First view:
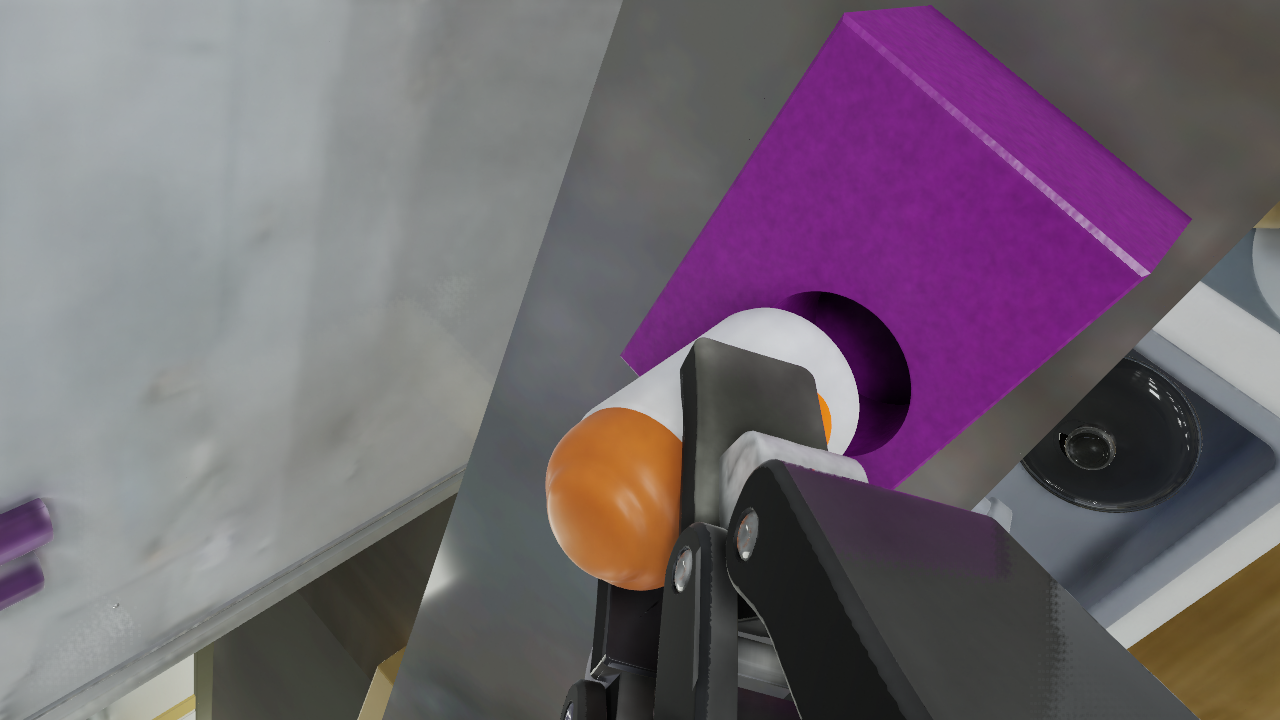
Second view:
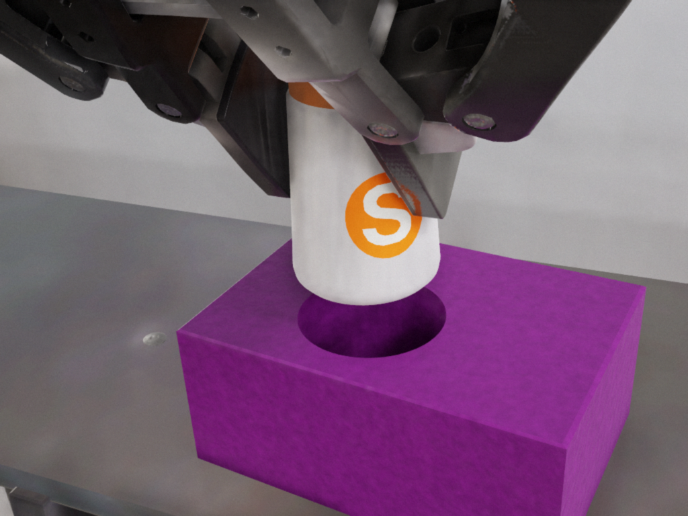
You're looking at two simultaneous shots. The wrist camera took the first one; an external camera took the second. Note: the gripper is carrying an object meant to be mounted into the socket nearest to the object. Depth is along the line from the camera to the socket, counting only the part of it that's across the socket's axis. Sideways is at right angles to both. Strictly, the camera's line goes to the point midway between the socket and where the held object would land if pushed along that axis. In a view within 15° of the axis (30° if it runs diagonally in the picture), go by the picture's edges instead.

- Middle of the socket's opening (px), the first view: (825, 376)
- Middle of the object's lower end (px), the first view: (782, 387)
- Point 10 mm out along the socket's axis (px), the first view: (801, 393)
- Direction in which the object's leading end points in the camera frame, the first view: [0.61, -0.34, 0.71]
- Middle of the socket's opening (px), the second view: (371, 314)
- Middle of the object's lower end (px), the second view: (366, 271)
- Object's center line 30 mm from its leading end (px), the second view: (360, 155)
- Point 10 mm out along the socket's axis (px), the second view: (370, 278)
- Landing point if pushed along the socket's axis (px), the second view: (368, 304)
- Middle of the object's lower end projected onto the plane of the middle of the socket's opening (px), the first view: (805, 371)
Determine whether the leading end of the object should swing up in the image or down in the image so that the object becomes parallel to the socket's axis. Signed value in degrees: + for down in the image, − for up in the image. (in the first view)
+1
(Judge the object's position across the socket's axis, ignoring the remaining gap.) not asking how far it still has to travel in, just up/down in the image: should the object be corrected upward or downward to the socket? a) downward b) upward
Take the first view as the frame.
a
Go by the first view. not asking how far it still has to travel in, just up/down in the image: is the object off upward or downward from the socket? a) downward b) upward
b
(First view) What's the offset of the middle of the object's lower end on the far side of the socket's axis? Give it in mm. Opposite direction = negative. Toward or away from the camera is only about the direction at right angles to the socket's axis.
+3.4
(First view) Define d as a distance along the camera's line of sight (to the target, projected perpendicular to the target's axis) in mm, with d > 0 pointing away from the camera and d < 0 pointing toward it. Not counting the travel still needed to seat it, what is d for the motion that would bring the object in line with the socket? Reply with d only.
-3.4
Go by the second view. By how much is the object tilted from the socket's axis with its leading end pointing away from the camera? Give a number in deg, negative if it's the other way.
+1
